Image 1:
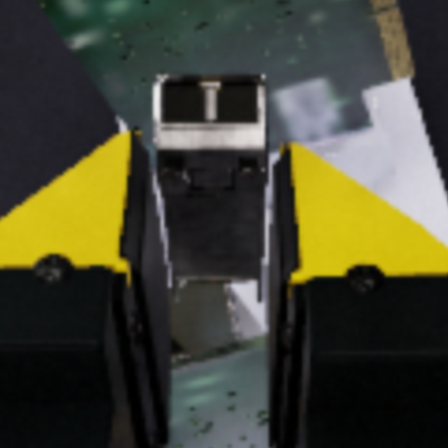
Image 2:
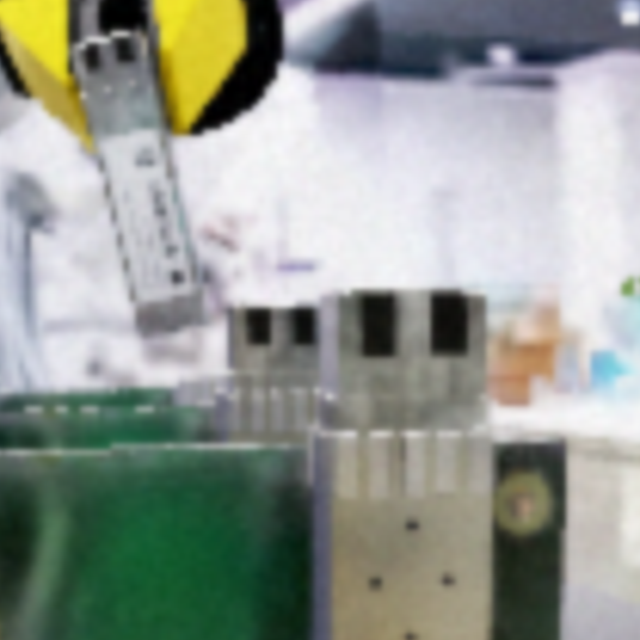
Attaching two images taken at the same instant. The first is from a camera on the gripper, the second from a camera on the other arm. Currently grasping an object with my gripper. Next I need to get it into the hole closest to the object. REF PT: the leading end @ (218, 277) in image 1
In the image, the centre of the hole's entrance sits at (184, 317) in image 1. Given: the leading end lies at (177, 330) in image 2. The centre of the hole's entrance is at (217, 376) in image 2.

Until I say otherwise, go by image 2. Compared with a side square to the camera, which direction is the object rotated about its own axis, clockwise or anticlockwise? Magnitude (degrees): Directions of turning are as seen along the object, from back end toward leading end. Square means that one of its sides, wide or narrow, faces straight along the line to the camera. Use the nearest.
Unclear from this view: somewhere between 19° clockwise and 22° anticlockwise. A closer look or another angle would help.
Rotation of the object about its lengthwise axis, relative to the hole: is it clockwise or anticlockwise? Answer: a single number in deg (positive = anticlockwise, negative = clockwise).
-12
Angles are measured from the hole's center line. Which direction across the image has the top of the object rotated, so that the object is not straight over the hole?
Left
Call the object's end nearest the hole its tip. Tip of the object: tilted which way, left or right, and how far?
11° to the right
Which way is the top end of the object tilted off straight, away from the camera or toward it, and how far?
Toward the camera, 4 degrees
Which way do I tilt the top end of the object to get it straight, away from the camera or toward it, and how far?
Away from the camera, 4 degrees
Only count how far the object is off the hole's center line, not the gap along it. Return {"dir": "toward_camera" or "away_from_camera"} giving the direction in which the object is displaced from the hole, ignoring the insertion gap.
{"dir": "toward_camera"}
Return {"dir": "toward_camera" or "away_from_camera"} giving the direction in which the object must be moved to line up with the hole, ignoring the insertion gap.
{"dir": "away_from_camera"}
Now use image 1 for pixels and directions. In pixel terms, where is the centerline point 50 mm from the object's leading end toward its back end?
(211, 130)
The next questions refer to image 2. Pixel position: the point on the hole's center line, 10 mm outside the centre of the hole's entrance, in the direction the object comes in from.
(216, 324)
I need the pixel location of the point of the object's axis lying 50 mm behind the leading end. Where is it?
(116, 74)
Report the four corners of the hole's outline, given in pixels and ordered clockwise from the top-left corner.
(179, 376), (250, 375), (257, 376), (183, 378)
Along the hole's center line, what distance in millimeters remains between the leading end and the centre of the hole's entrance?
9.1 mm
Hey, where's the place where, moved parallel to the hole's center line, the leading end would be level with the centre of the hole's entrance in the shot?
(178, 378)
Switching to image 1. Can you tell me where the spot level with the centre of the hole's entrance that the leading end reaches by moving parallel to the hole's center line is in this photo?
(229, 293)
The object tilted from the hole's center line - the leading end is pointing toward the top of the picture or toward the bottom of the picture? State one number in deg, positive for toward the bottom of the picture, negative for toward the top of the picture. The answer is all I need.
5
